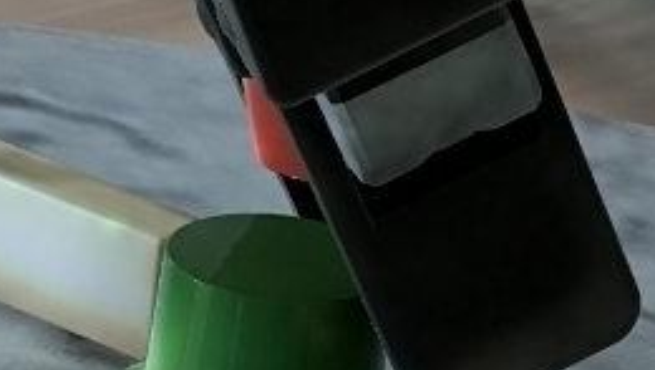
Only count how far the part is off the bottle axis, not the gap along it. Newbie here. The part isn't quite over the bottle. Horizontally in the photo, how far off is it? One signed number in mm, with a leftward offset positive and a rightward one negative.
-7.9 mm

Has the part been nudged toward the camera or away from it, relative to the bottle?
Away from it

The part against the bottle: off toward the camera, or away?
away

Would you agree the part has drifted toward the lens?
No

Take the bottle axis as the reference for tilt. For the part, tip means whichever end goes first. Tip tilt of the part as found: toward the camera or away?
As found, the tip is tilted 2.2° away from the camera.

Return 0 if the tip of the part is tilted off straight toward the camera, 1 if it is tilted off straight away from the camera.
1

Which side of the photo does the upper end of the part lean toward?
The left.

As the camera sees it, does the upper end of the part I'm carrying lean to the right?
No
